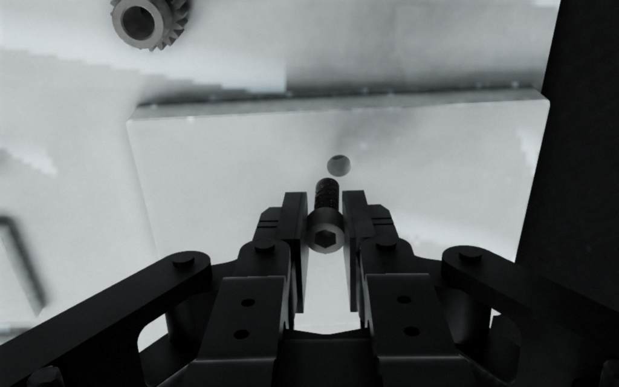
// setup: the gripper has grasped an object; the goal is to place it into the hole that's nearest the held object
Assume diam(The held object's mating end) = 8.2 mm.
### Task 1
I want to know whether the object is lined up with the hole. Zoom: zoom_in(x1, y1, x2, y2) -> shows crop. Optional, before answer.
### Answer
zoom_in(250, 120, 390, 260)
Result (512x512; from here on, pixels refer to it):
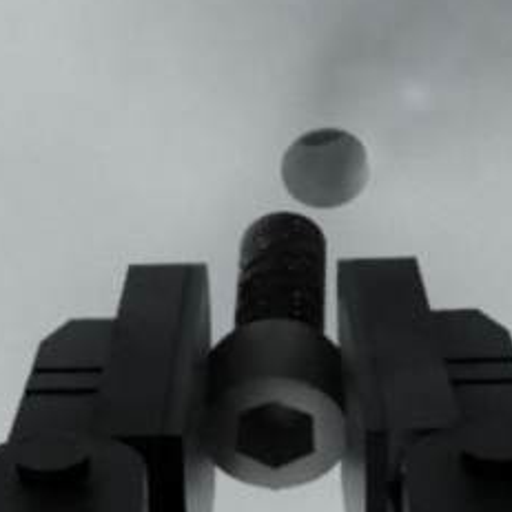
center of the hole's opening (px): (326, 168)
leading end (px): (283, 243)
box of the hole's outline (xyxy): [282, 129, 370, 207]
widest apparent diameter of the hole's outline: 89 px
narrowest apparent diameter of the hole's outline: 77 px
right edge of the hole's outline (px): (370, 162)
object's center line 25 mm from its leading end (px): (275, 410)
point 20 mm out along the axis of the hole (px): (345, 270)
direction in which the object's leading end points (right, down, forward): [0.06, -0.59, 0.81]
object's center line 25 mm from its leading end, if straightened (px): (302, 391)
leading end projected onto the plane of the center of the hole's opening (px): (275, 185)
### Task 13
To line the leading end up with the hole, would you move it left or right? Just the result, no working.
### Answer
right
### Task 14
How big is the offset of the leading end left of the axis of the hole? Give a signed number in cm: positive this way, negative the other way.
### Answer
0.54
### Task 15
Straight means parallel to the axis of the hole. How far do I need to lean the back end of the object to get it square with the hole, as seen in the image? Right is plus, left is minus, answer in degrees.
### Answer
6°
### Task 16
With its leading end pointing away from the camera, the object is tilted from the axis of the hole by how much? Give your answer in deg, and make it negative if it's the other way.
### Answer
-4
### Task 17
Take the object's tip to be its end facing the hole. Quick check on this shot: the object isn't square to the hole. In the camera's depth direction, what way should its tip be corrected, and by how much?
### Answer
Away from the camera, 4°
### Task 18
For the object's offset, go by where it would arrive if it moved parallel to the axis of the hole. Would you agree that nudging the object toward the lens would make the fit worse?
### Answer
No
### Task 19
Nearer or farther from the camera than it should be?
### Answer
farther
